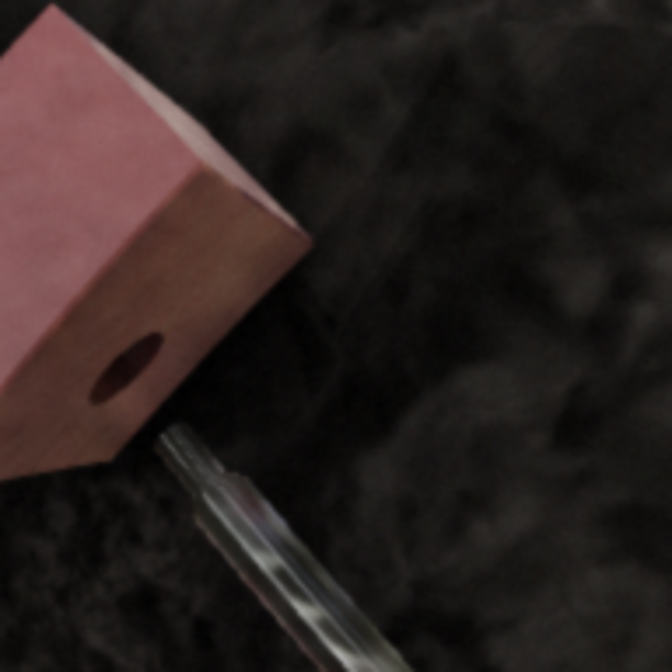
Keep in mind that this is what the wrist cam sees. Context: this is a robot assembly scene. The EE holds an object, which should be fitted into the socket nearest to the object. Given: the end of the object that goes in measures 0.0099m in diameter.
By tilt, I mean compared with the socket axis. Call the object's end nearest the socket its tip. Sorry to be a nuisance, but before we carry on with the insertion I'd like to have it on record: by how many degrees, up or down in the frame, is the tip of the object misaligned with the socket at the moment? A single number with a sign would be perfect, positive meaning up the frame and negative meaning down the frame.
+3.9°
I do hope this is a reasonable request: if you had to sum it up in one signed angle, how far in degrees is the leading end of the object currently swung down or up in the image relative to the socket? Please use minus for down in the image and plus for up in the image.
+3.9°
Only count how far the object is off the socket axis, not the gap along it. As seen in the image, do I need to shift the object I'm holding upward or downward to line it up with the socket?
upward
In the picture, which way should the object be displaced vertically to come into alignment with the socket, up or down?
Up
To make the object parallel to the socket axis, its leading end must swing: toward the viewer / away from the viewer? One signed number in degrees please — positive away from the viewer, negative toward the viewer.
-6.3
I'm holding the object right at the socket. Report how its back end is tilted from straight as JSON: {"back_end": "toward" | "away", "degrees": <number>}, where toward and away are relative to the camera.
{"back_end": "toward", "degrees": 6.3}
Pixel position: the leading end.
(170, 435)
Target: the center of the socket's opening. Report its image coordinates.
(126, 368)
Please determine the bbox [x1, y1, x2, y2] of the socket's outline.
[88, 331, 163, 404]
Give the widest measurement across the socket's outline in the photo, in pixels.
101 px
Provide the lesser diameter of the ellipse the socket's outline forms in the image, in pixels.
29 px
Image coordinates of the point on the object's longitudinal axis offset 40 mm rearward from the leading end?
(337, 637)
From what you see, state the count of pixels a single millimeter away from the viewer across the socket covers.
1.8
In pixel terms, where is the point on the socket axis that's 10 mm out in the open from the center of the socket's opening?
(167, 413)
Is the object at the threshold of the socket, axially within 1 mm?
no
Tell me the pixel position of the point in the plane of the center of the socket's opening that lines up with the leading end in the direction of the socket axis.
(115, 375)
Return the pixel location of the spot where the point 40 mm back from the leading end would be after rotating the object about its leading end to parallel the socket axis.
(351, 624)
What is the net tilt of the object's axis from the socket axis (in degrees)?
7.4 deg
